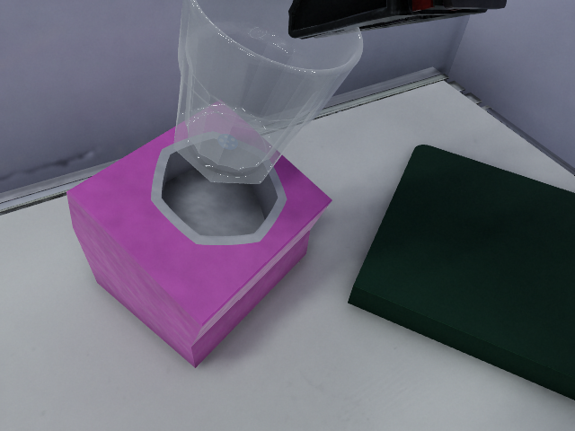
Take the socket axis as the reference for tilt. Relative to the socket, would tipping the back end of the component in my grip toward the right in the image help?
No
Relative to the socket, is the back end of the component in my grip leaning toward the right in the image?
Yes
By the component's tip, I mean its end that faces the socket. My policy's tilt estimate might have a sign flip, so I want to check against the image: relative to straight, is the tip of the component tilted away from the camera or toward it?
The tip is tilted toward the camera.
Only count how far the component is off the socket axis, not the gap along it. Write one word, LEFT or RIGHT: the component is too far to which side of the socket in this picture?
LEFT
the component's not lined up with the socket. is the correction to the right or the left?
to the right
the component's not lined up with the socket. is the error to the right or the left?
to the left
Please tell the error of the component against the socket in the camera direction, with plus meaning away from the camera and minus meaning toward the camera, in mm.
+11 mm
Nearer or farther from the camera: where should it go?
nearer
